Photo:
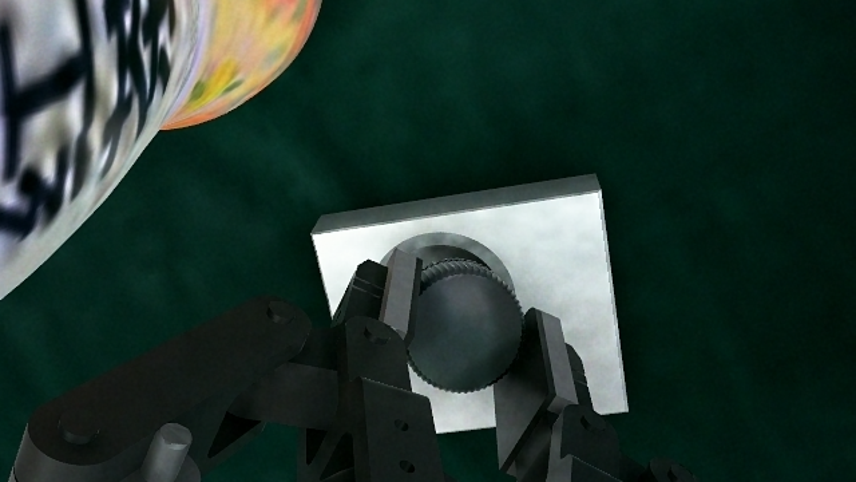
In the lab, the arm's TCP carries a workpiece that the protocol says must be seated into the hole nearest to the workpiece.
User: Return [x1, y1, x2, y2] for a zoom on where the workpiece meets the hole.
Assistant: [330, 160, 570, 400]
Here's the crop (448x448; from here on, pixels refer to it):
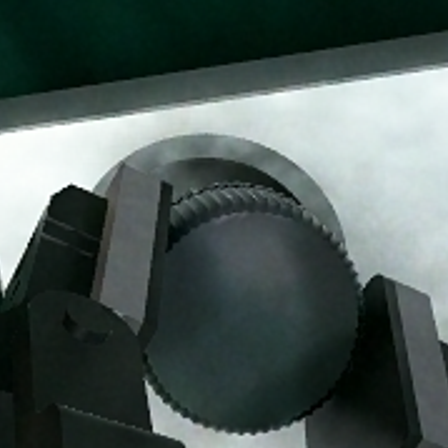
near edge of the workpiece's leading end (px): (239, 181)
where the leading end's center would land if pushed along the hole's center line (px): (233, 263)
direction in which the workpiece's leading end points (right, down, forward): [-0.12, -0.10, 0.99]
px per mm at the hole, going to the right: 7.3

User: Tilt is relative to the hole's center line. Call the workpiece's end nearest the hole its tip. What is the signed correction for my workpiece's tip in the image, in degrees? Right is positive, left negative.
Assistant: 10°
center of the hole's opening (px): (208, 262)

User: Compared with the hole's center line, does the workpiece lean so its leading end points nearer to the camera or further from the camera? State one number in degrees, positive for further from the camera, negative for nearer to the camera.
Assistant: 17

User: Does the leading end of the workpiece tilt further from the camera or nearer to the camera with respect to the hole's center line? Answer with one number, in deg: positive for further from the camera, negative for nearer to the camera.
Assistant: 17
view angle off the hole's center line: 25 degrees
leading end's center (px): (229, 294)
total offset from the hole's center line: 3.4 mm
